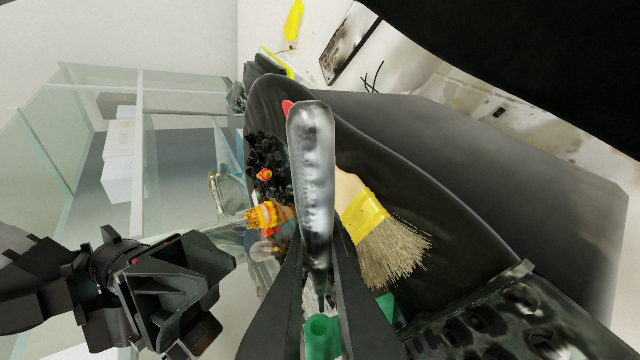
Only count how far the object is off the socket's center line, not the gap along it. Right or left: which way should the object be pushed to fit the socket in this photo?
It should be pushed to the left.

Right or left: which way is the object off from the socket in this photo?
It's off to the right.

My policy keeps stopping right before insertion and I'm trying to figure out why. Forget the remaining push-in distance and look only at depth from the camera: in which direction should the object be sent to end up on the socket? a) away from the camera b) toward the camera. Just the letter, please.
b

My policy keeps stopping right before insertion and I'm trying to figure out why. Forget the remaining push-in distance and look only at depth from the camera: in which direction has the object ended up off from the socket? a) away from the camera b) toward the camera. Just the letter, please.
a

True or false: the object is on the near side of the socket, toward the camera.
False

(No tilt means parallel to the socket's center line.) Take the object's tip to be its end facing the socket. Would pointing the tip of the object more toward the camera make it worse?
No
